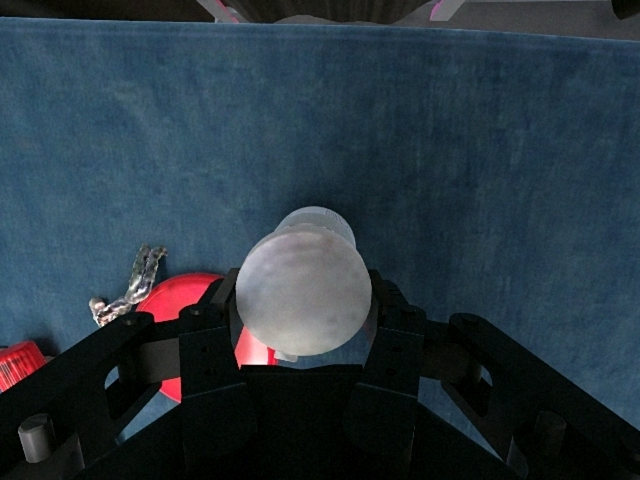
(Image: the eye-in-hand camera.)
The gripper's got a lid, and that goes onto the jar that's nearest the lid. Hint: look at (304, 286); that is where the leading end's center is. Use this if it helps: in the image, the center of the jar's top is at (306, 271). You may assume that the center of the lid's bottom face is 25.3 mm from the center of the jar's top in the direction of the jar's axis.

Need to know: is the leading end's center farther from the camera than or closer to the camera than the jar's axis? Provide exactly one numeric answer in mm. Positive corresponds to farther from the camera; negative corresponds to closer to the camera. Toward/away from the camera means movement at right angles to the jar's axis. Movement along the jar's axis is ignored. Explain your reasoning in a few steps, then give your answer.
Leading end at (304, 286), jar at (306, 271)
Gap along the axis ≈ 25.3 mm
Pushed straight on, it lands at (310, 264)
Its miss has a component of 7.9 px closer to the camera
Scale that way ≈ 1.95 px/mm
Offset = 7.9 / 1.95 = 4.1 mm
Answer: -4.1

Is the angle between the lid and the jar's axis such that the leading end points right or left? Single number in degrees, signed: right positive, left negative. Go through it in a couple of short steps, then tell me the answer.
Leading end at (304, 286)
10 mm back along its center line: (304, 297)
If it were straight, that would be at (301, 297)
The difference has a component of 2.9 px right
At about 2.64 px/mm, that's 2.9 / 2.64 = 1.1 mm
Its back end leans asin(1.1 / 10) = 6° that way, so its leading end points left
Answer: -6

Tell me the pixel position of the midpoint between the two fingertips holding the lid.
(304, 291)

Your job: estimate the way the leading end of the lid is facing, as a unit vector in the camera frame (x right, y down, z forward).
[-0.03, -0.29, 0.96]

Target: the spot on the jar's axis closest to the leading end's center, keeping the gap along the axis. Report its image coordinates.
(299, 294)
